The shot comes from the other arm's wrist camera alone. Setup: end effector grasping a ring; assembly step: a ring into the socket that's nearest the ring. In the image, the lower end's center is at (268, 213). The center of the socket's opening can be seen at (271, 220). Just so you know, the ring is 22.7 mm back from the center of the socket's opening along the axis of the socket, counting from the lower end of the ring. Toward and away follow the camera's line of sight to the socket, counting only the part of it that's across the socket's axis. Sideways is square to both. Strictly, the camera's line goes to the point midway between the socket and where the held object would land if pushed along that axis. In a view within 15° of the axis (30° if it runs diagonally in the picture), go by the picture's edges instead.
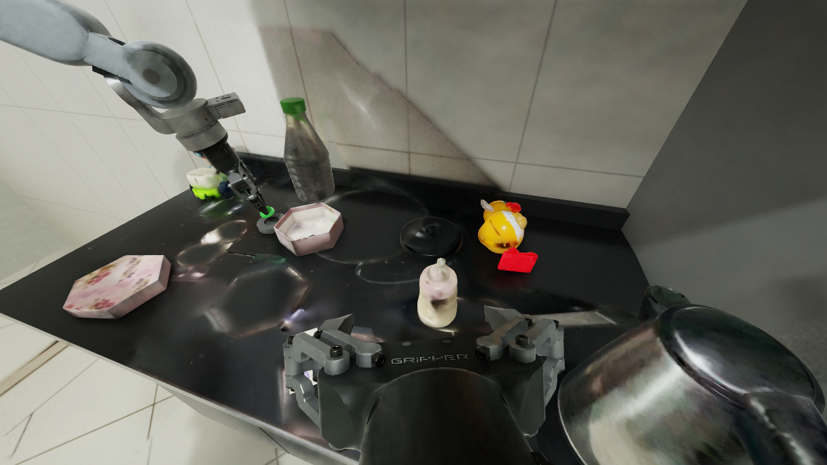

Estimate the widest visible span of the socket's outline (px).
15
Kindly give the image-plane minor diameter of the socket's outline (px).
7
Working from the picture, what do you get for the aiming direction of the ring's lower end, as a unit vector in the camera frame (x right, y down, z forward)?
[0.11, 0.67, 0.73]
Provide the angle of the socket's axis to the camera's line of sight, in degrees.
58
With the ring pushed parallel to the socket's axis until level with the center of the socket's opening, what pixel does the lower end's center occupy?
(271, 220)
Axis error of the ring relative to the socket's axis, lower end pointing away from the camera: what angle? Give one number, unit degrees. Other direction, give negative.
+4
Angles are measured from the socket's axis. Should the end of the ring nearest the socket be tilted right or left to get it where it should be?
left
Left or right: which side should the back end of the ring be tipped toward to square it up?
Right
